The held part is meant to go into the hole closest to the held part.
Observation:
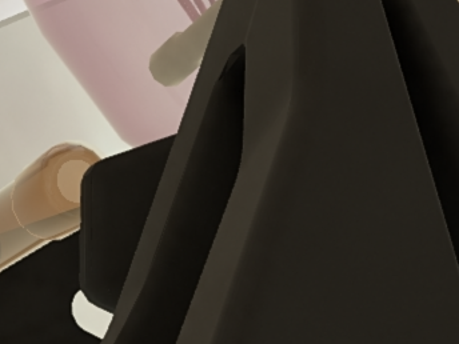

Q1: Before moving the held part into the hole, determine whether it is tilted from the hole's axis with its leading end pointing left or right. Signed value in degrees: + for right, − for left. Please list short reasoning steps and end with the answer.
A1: Leading end at (167, 67)
10 mm back along its center line: (204, 33)
If it were straight, that would be at (204, 33)
The difference has a component of 0.2 px right
At about 9.83 px/mm, that's 0.2 / 9.83 = 0.0 mm
Its back end leans asin(0.0 / 10) = 0° that way
Final answer: 0
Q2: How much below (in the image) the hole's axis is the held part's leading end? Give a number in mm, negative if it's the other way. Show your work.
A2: Leading end at (167, 67), hole at (77, 181)
Gap along the axis ≈ 24.6 mm
Pushed straight in, it lands at (88, 139)
Its miss has a component of 43.7 px up in the image
Scale that way ≈ 8.89 px/mm
Offset = 43.7 / 8.89 = 4.9 mm
Final answer: -4.9
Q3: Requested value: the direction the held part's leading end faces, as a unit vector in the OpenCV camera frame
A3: [-0.38, 0.46, 0.80]
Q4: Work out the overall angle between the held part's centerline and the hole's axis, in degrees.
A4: 0
